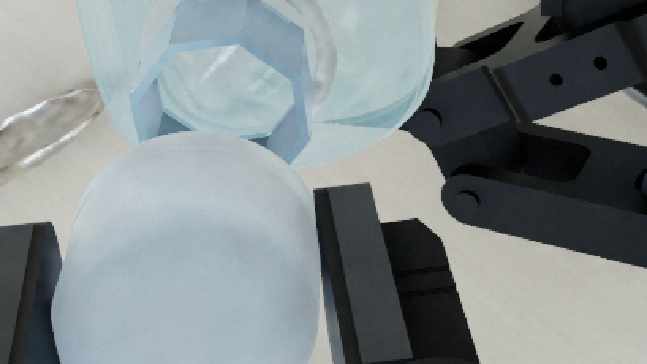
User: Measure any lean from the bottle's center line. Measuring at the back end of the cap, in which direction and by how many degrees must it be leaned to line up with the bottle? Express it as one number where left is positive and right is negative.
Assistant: +6°
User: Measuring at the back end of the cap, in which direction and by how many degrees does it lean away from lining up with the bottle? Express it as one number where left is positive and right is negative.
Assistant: -6°
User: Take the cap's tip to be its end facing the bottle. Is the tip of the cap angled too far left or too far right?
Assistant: Too far left
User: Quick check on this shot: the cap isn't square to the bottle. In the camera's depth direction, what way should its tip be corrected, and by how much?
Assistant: Toward the camera, 2°
